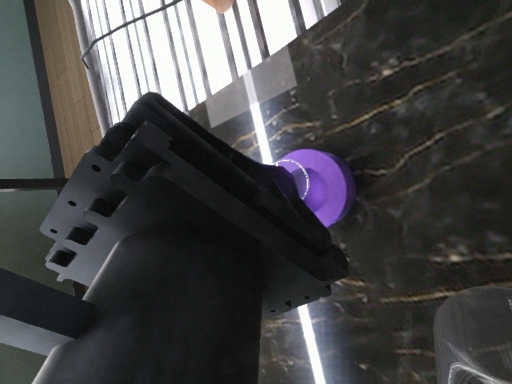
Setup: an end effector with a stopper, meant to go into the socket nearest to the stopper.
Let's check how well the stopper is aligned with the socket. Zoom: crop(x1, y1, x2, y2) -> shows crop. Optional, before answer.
crop(240, 110, 370, 240)
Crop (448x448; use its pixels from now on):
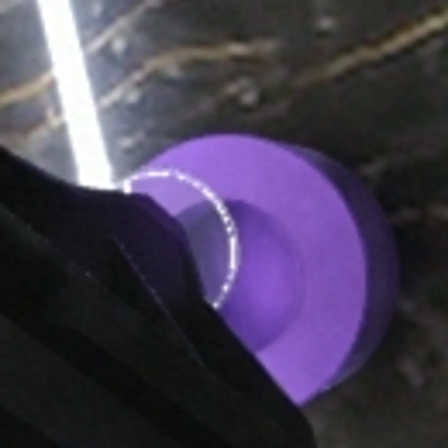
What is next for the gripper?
Swing the stopper's back end 8 degrees toward the top of the picture, pivoting on its leading end. Move the stopper 8.4 mm toward the bottom of the picture and 6.5 mm toward the viewer. Then guide it straight in.
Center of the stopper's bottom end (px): [161, 249]
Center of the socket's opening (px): [220, 279]
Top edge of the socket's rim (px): [211, 198]
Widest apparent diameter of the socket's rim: 162 px
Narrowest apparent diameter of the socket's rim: 152 px
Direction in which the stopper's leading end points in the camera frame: [0.51, -0.19, 0.84]
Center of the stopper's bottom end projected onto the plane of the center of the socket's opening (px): [191, 247]
